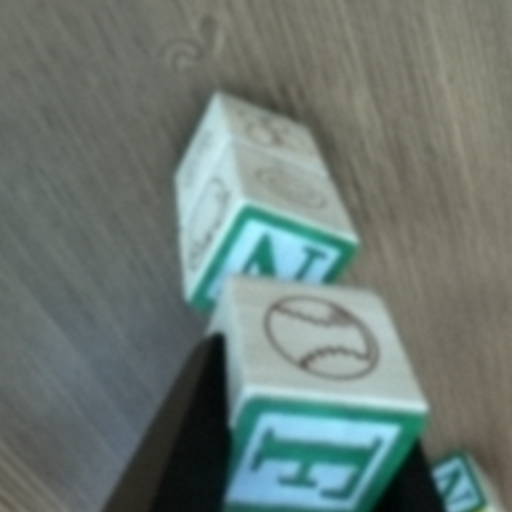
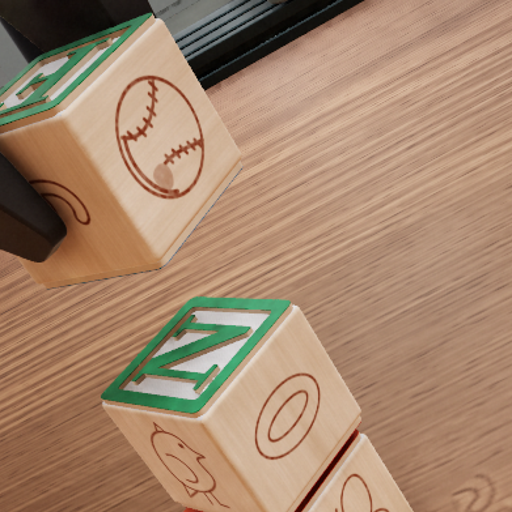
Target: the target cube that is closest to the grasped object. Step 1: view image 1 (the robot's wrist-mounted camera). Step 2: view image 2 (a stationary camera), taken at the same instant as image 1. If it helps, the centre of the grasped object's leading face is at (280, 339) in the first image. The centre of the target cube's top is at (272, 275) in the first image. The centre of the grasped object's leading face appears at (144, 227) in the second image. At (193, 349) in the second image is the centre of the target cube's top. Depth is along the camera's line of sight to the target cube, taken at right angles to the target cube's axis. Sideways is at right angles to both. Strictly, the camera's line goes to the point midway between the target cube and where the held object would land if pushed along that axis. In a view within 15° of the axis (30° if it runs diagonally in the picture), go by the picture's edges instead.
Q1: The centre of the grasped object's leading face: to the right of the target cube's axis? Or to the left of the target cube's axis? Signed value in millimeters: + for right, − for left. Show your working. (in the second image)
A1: Leading end at (144, 227), target cube at (193, 349)
Gap along the axis ≈ 24.9 mm
Pushed straight on, it lands at (216, 335)
Its miss has a component of 27.3 px right
Scale that way ≈ 5.55 px/mm
Offset = 27.3 / 5.55 = 4.9 mm
=> +4.9
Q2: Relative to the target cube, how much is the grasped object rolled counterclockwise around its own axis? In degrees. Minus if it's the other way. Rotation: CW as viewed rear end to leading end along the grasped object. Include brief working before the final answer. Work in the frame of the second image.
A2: Across its leading end, its midline runs from (99, 280) to (185, 178)
Matched to the target cube, that would run from (88, 282) to (196, 176)
So it's rolled about 11° counterclockwise
=> +11
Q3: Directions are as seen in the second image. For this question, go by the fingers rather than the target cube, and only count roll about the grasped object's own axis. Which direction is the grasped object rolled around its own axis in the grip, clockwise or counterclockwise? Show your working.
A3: Across its leading end, its midline runs from (99, 280) to (185, 178)
Square in the fingers, that would run from (88, 281) to (196, 176)
So it's rolled about 12° counterclockwise
=> Counterclockwise
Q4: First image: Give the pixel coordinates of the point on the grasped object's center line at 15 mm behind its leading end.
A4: (294, 398)
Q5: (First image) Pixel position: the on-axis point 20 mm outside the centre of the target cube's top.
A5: (288, 336)
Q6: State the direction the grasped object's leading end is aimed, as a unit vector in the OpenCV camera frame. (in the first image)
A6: [-0.10, -0.62, 0.78]
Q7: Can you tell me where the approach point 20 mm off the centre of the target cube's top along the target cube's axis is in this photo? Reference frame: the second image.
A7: (135, 264)
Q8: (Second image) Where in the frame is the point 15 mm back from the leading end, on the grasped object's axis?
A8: (96, 154)
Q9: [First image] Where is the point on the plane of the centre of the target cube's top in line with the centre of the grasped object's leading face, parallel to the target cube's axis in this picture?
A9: (261, 261)
